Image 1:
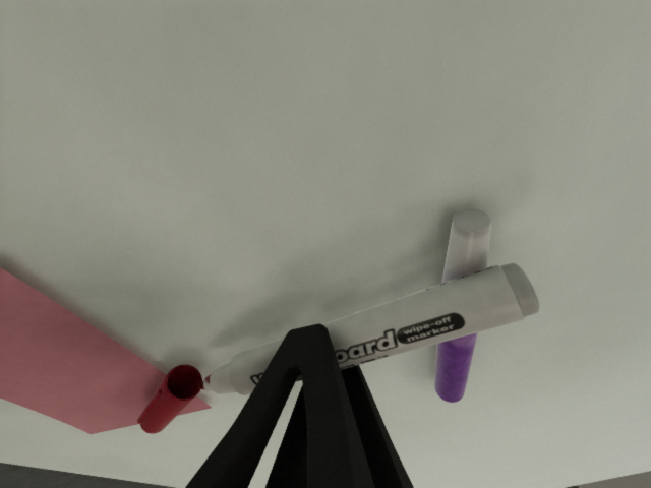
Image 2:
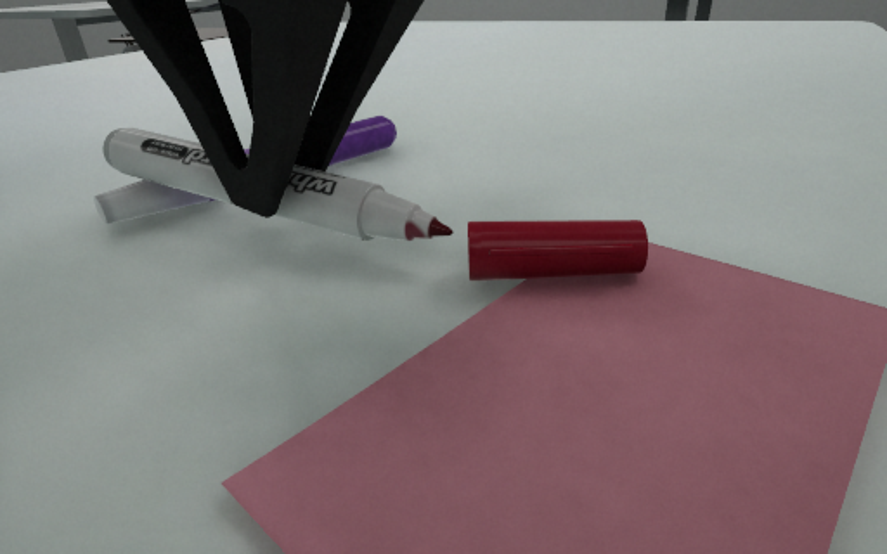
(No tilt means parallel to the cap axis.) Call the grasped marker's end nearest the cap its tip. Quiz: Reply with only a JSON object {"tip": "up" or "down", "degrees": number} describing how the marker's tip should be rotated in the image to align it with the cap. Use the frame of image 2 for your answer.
{"tip": "up", "degrees": 15}
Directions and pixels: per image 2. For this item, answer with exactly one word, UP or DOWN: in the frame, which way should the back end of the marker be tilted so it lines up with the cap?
DOWN
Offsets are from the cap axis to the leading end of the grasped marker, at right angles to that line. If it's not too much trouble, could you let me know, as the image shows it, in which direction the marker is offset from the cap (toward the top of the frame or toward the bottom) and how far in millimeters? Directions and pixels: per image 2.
Toward the top of the frame, 5.0 mm
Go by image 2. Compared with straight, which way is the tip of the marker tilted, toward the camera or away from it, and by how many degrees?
Toward the camera, 19°
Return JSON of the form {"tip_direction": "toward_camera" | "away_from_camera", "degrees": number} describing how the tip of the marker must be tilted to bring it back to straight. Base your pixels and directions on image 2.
{"tip_direction": "away_from_camera", "degrees": 19}
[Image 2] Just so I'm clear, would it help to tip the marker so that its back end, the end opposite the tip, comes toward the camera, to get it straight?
Yes
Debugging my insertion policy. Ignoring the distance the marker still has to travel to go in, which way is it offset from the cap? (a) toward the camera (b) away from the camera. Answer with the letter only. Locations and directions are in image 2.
b
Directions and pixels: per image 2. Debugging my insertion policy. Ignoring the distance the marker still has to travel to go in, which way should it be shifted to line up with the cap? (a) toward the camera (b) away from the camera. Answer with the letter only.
a
